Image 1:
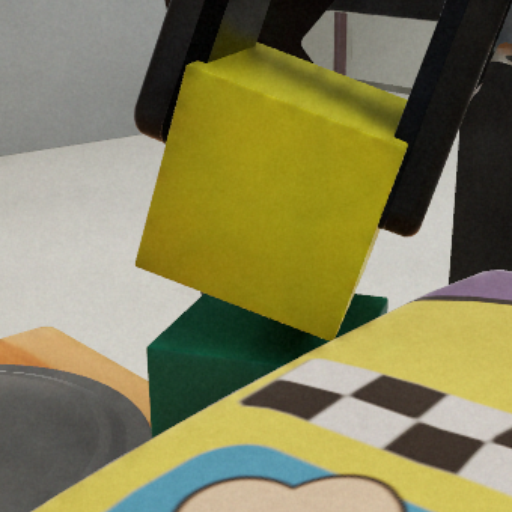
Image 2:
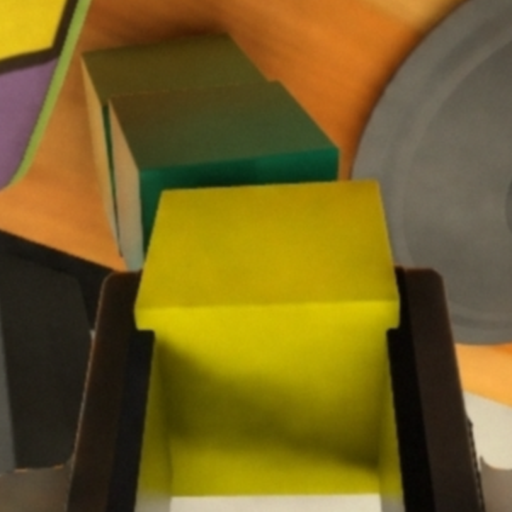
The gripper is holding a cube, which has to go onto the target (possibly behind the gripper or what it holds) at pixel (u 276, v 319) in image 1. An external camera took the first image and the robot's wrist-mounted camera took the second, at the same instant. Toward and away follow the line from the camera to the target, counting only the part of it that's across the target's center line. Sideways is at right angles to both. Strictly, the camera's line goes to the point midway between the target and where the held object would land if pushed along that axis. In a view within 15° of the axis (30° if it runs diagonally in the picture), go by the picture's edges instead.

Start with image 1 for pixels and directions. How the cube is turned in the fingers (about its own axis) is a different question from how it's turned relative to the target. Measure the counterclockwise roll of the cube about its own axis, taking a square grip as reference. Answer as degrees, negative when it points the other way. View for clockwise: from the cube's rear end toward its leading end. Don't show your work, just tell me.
1
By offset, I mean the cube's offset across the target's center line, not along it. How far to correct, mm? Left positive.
-2.3 mm
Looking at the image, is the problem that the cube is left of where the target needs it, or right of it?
It's left of it.
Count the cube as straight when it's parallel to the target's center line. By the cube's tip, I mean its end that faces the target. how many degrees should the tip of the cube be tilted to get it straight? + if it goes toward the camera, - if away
+5°
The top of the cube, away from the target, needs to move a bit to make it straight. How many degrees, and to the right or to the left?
17° to the left
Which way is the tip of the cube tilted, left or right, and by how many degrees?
Left, 17 degrees
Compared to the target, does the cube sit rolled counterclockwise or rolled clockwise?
Counterclockwise
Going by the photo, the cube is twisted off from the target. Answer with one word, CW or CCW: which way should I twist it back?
CW
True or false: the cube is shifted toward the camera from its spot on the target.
False
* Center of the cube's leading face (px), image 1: (261, 267)
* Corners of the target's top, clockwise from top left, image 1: (143, 346), (220, 276), (390, 296), (347, 373)
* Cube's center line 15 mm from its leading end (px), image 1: (290, 176)
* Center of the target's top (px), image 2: (241, 249)
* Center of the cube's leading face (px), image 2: (273, 276)
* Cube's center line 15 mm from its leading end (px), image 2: (272, 339)
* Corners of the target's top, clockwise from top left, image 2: (138, 171), (342, 147), (329, 316), (148, 343)
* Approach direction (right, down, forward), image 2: [-0.23, -0.53, 0.81]
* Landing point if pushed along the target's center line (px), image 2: (257, 249)
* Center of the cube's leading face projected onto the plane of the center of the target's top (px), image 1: (261, 316)
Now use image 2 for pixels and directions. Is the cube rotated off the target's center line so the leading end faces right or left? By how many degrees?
16° right
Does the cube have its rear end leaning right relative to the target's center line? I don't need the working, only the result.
No
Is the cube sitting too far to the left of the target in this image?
No
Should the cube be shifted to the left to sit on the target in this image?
Yes
